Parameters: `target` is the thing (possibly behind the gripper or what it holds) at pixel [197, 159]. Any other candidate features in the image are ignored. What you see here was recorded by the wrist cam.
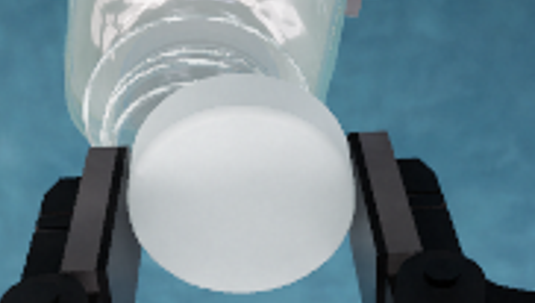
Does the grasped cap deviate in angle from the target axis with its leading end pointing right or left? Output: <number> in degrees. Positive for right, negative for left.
0.1

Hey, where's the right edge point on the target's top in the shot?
[286, 159]

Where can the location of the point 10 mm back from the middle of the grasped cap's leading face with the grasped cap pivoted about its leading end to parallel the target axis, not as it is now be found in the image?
[242, 203]

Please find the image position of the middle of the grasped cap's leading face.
[241, 170]

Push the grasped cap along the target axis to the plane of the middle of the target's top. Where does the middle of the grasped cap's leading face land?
[240, 154]

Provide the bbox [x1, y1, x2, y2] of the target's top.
[109, 82, 285, 228]

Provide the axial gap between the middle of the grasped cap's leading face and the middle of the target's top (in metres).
0.0050 m

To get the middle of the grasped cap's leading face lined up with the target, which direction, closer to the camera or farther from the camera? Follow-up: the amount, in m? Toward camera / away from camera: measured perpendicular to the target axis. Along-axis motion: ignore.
Farther, 0.0010 m

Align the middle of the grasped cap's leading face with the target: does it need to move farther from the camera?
Yes

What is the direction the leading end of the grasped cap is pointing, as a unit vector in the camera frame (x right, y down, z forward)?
[-0.05, -0.57, 0.82]

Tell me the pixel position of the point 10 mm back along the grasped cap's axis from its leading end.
[242, 202]

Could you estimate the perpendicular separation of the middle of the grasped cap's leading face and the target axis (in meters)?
0.0080 m
